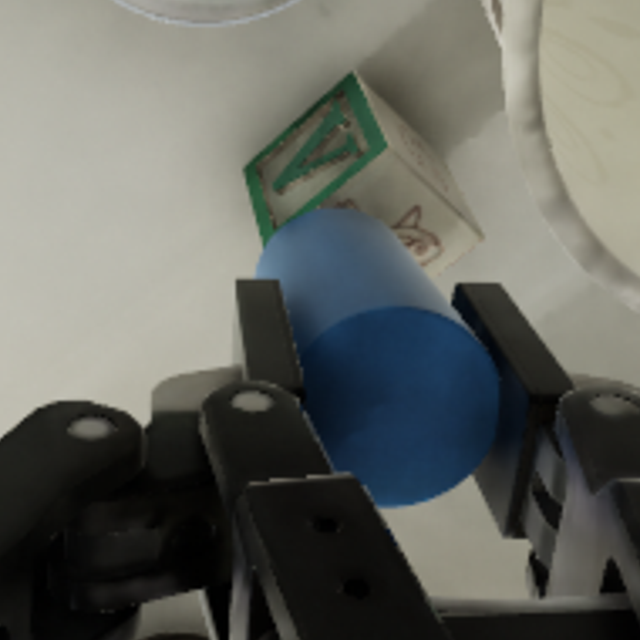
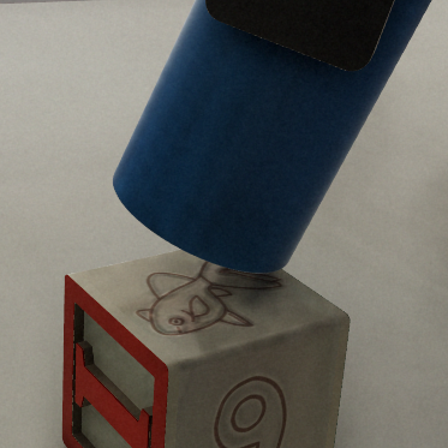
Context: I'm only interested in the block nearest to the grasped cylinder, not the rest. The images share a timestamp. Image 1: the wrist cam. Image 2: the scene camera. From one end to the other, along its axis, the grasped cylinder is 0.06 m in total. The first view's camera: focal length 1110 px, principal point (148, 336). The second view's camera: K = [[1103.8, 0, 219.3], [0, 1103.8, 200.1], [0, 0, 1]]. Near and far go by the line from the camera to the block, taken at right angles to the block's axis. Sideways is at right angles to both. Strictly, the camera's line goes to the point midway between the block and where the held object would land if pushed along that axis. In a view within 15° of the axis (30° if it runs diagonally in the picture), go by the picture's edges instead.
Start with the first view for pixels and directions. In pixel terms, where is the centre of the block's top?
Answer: (375, 244)
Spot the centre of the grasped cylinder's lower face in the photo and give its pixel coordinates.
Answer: (332, 284)
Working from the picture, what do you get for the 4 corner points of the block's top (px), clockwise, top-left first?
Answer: (262, 250), (388, 145), (487, 238), (363, 332)
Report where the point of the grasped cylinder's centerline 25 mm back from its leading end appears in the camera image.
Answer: (353, 327)
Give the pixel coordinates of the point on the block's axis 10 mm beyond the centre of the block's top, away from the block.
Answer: (388, 276)
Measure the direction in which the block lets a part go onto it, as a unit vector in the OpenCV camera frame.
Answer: [-0.07, -0.64, 0.76]
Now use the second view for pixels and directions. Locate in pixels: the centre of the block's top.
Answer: (204, 292)
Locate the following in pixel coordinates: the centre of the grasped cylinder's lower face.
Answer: (201, 218)
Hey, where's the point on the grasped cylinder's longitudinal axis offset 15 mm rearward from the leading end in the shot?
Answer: (245, 132)
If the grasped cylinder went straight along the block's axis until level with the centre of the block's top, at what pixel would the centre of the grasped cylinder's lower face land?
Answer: (198, 262)
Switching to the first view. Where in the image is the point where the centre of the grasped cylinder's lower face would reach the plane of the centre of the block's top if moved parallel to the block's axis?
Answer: (324, 260)
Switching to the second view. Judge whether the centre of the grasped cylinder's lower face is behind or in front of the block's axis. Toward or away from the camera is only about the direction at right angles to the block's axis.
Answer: behind
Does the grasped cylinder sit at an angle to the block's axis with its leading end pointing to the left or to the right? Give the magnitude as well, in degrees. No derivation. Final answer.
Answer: left, 22°
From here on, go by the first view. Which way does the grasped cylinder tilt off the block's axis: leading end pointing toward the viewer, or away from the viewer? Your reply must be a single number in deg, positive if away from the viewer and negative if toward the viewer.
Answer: 21
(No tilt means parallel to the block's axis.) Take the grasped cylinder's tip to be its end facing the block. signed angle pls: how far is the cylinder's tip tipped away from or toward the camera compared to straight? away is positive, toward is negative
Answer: +21°
